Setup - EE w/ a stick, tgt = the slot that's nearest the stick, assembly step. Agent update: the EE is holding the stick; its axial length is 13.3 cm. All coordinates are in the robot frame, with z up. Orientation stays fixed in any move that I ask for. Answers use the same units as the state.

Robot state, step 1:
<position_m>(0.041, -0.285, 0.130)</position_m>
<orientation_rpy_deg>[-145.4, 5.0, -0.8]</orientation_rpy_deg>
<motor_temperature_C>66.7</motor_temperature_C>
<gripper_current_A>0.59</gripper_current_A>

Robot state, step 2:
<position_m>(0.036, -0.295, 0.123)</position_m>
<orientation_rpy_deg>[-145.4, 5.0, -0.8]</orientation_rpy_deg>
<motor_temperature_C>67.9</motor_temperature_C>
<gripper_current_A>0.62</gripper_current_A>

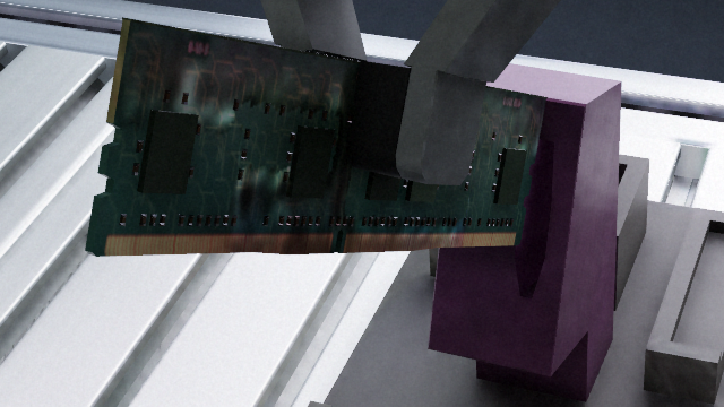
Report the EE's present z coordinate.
0.123 m
